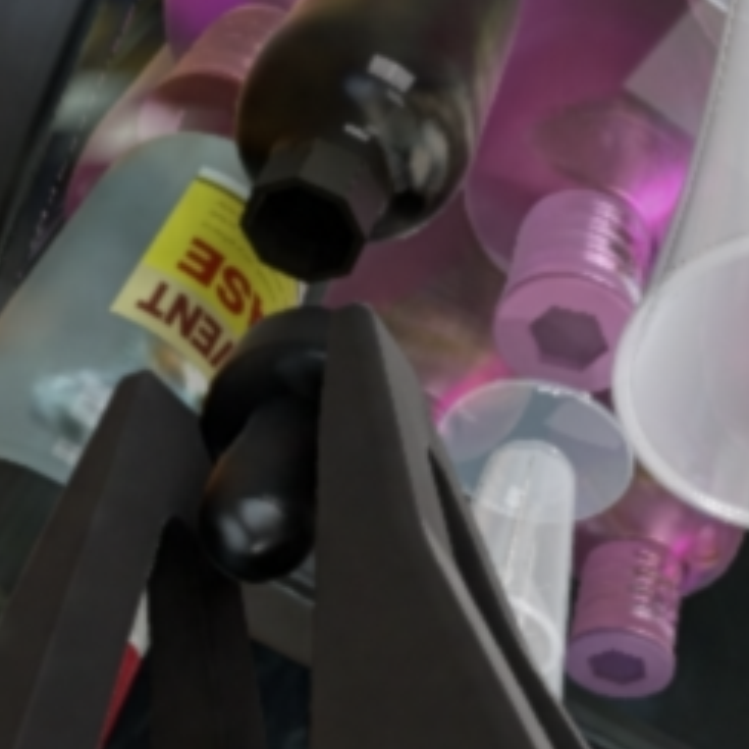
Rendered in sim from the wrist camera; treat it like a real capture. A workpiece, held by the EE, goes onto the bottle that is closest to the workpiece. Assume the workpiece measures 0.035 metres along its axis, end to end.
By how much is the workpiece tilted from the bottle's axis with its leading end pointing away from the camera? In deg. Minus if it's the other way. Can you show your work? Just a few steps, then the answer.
If it were straight, the workpiece would be seen about 47° from end-on
It's seen about 26° from end-on
Its tail end leans 47 - 26 = 21° toward the camera, so its leading end points away from the camera
So: +21

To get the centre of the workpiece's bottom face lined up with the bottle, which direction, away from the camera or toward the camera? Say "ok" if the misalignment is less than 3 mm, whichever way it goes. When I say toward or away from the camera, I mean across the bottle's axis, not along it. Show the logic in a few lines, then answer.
Leading end at (317, 391), bottle at (301, 232)
Gap along the axis ≈ 22.4 mm
Pushed straight on, it lands at (366, 274)
Its miss has a component of 11.0 px away from the camera
Scale that way ≈ 5.87 px/mm
Offset = 11.0 / 5.87 = 1.9 mm
So: ok

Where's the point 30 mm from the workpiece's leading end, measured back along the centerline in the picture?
(258, 523)

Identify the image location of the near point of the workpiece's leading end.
(356, 312)

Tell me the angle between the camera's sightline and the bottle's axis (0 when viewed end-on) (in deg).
41 degrees

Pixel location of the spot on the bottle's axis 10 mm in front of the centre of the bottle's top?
(276, 279)

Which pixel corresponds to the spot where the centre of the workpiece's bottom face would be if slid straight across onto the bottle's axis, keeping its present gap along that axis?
(243, 345)
